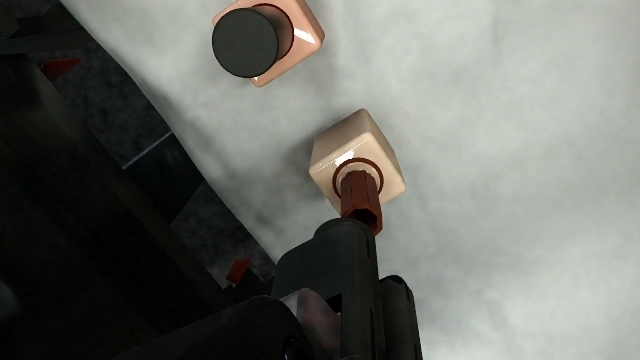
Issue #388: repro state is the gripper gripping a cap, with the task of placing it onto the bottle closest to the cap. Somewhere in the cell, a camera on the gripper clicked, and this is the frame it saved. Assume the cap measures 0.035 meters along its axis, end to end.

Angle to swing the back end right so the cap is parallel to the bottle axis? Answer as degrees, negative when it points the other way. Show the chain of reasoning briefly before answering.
Leading end at (343, 241)
10 mm back along its center line: (344, 267)
If it were straight, that would be at (344, 260)
The difference has a component of 0.5 px left
At about 3.99 px/mm, that's 0.5 / 3.99 = 0.1 mm
Its back end leans asin(0.1 / 10) = 1° that way, so its leading end points right
=> 1
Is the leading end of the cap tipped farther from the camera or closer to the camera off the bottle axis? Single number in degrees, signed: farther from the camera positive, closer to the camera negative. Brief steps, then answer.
Leading end at (343, 241)
10 mm back along its center line: (344, 267)
If it were straight, that would be at (344, 260)
The difference has a component of 7.3 px farther from the camera
At about 3.45 px/mm, that's 7.3 / 3.45 = 2.1 mm
Its back end leans asin(2.1 / 10) = 12° that way, so its leading end points closer to the camera
=> -12
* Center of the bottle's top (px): (361, 222)
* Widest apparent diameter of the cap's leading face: 62 px
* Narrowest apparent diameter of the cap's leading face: 47 px
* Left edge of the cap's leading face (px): (312, 242)
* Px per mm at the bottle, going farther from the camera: 3.1
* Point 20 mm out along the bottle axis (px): (365, 258)
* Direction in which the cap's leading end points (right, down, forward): [0.04, -0.56, 0.83]
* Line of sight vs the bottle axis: 27°
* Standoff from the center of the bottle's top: 10.9 mm
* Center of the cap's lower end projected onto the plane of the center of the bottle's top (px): (343, 223)
